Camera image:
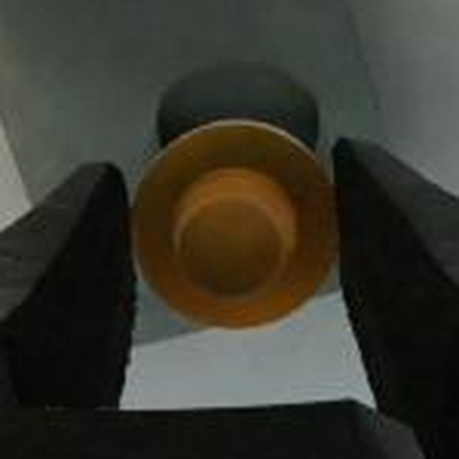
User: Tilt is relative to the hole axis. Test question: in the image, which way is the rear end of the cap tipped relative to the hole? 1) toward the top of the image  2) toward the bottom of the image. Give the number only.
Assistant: 1
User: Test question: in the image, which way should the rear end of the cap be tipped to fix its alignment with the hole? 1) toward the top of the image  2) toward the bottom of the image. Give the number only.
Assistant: 2
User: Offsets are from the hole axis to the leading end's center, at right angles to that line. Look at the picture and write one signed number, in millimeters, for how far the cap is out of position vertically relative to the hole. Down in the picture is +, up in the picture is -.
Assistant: +3 mm
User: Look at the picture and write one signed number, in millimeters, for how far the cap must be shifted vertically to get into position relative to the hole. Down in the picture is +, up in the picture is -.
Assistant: -3 mm
